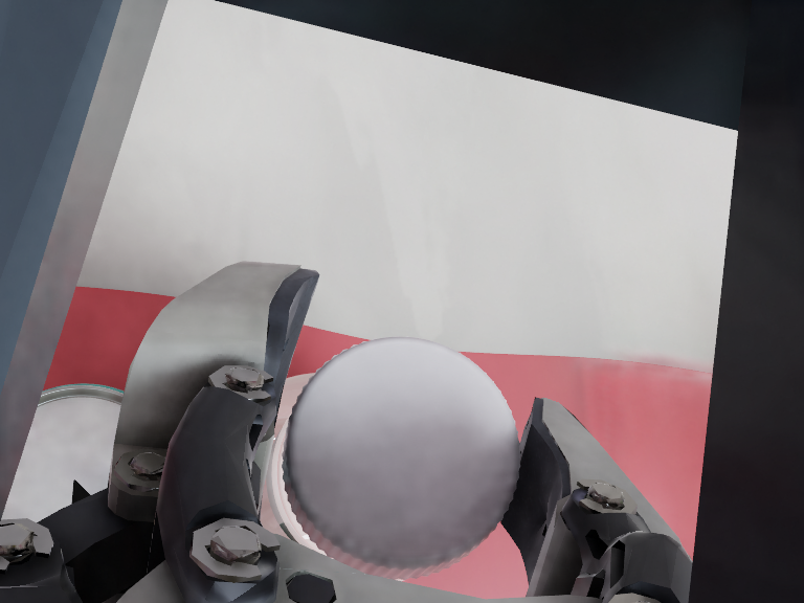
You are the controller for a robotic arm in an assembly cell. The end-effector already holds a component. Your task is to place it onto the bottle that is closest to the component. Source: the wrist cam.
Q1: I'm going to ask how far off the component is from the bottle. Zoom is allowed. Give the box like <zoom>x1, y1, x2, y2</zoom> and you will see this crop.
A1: <zoom>130, 193, 540, 603</zoom>
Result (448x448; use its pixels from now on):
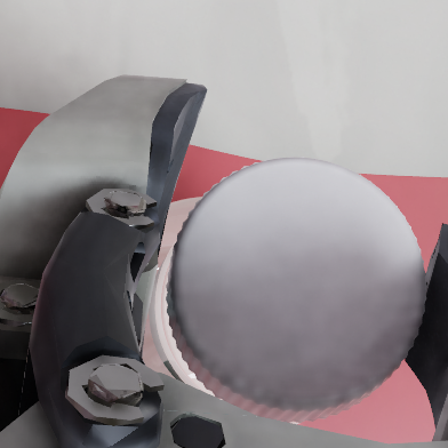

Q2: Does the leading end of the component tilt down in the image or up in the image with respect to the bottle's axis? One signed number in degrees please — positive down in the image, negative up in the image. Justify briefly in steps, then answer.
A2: Leading end at (290, 294)
10 mm back along its center line: (298, 280)
If it were straight, that would be at (302, 291)
The difference has a component of 11.2 px up in the image
At about 6.43 px/mm, that's 11.2 / 6.43 = 1.7 mm
Its tail end leans asin(1.7 / 10) = 10° that way, so its leading end points down in the image
So: 10

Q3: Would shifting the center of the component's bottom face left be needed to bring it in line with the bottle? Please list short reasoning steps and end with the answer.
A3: Leading end at (290, 294), bottle at (269, 302)
Gap along the axis ≈ 26.2 mm
Pushed straight on, it lands at (264, 302)
Its miss has a component of 4.3 px left
Scale that way ≈ 5.16 px/mm
Offset = 4.3 / 5.16 = 0.8 mm
So: no

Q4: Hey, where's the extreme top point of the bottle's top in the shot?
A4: (269, 196)

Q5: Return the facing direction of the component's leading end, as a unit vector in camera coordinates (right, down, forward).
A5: [-0.13, 0.39, 0.91]

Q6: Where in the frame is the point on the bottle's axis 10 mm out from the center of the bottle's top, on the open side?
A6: (278, 300)

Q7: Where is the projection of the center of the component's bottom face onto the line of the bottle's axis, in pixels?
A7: (295, 295)

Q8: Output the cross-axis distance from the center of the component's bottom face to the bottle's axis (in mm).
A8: 0.8 mm
